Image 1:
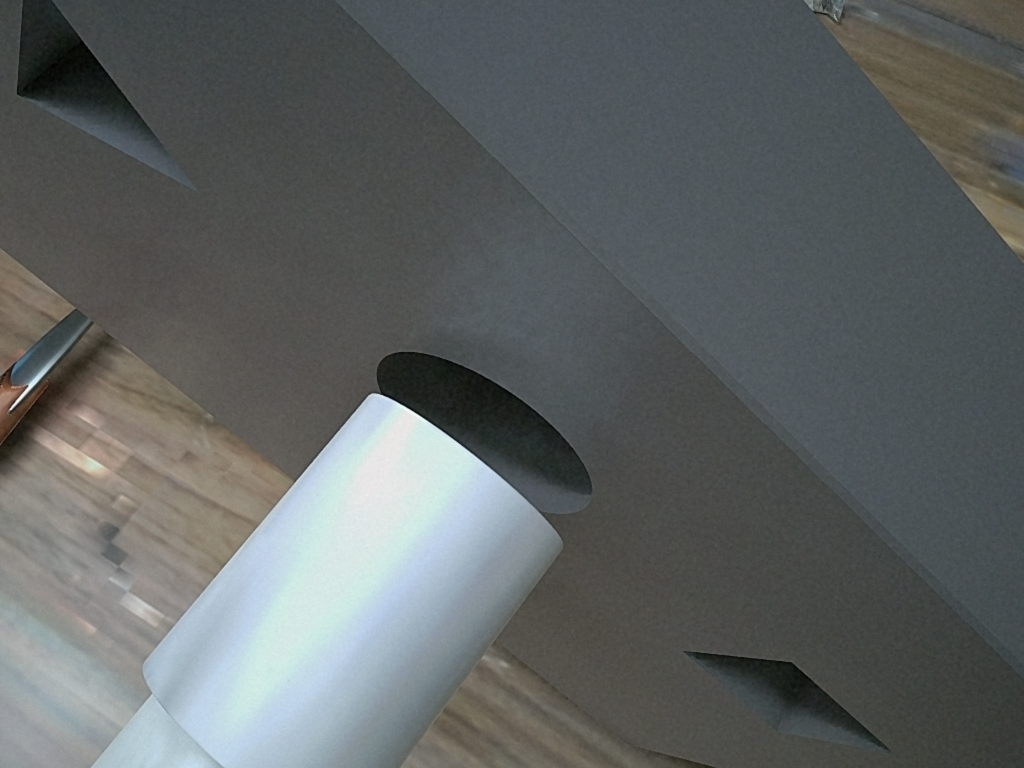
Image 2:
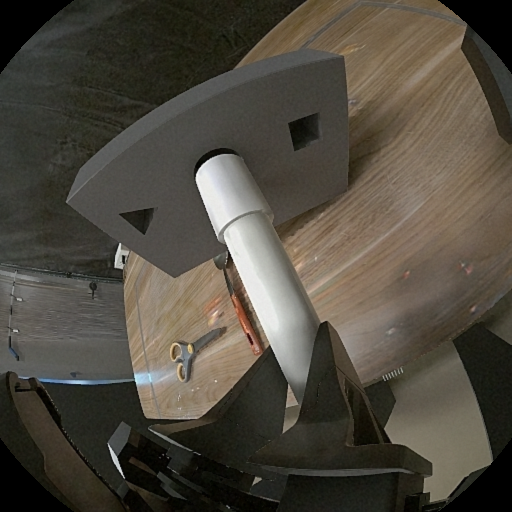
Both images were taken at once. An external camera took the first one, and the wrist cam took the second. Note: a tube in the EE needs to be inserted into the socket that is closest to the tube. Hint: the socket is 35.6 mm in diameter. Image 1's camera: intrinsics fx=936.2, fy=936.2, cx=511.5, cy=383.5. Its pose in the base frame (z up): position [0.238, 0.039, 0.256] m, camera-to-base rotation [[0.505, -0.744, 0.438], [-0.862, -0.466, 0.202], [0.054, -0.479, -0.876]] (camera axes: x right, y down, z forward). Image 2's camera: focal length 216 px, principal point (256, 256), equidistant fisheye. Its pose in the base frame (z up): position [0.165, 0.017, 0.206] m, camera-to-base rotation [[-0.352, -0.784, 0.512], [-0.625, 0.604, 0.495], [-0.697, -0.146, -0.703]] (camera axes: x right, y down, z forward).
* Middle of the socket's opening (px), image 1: (481, 437)
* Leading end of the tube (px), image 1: (465, 471)
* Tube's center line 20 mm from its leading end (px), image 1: (372, 589)
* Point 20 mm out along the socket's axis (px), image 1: (402, 553)
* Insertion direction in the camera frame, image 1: [0.50, -0.74, 0.44]
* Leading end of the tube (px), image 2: (220, 173)
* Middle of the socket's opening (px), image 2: (219, 171)
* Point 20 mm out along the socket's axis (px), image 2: (227, 188)
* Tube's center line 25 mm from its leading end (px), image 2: (234, 202)
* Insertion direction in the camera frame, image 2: [-0.35, -0.78, 0.51]
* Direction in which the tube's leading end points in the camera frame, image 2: [-0.40, -0.86, 0.30]
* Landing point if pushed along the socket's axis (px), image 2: (218, 168)
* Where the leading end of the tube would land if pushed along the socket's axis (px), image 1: (489, 436)

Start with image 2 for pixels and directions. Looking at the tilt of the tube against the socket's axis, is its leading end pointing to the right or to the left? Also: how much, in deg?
0.4 deg left

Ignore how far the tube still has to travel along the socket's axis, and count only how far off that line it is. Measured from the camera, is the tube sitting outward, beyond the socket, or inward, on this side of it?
Inward

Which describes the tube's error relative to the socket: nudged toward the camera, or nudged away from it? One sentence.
It's nudged toward the camera.

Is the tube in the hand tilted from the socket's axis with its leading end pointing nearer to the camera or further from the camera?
Nearer

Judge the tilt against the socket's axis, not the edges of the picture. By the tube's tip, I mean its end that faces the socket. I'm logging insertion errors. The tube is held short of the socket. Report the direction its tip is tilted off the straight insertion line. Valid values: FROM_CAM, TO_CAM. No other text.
TO_CAM
